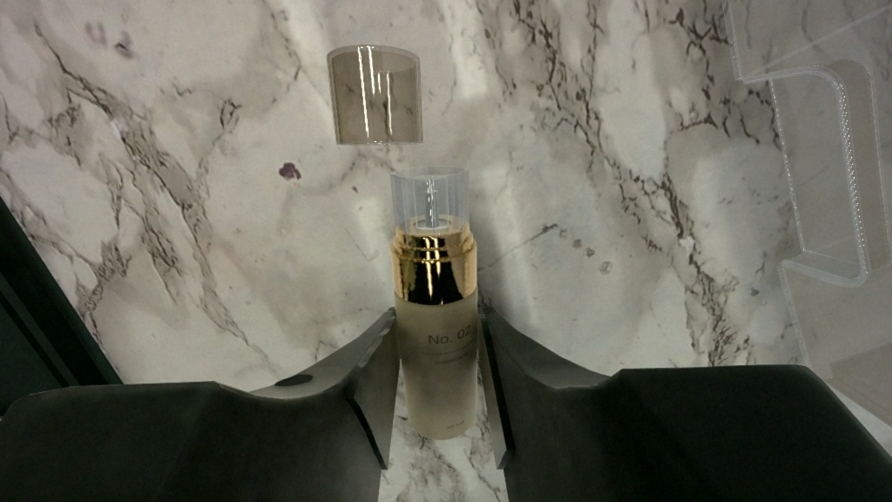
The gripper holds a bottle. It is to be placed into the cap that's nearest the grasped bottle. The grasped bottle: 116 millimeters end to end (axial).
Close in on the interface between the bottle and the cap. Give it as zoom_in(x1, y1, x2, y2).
zoom_in(240, 80, 570, 410)
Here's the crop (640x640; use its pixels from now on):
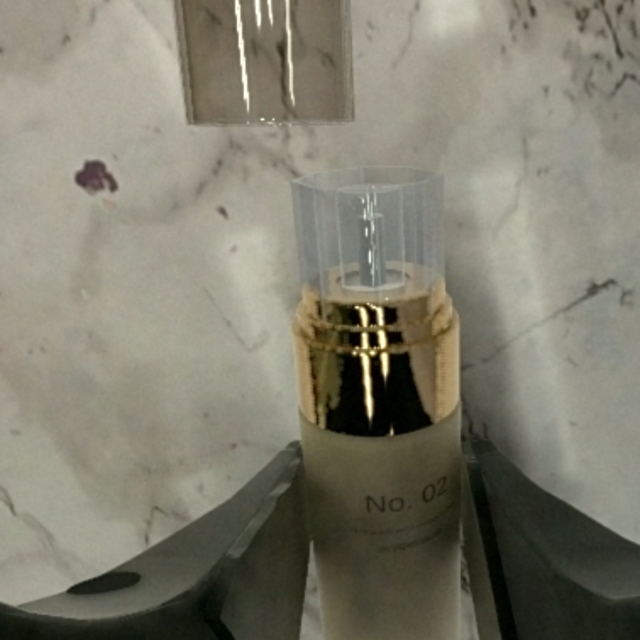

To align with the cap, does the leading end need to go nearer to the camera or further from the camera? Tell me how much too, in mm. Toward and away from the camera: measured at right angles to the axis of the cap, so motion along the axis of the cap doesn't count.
Unclear from this view: probably between 0.0 mm and 19.0 mm further. A closer look or another angle would help.

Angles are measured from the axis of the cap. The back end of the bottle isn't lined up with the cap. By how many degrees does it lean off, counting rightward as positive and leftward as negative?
+2°

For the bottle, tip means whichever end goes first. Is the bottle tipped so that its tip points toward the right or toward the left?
Its tip points toward the left.

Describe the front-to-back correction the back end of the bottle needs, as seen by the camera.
Leaning toward the camera

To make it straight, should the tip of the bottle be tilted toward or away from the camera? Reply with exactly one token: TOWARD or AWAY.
AWAY
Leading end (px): x=367, y=176
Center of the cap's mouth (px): x=272, y=124
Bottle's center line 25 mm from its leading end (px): x=374, y=305
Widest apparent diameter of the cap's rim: 158 px
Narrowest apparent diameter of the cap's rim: 4 px
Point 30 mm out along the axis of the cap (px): x=283, y=272

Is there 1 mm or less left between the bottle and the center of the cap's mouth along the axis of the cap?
No
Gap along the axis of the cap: 9.5 mm
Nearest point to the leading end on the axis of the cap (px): x=276, y=174
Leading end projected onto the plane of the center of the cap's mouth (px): x=366, y=121
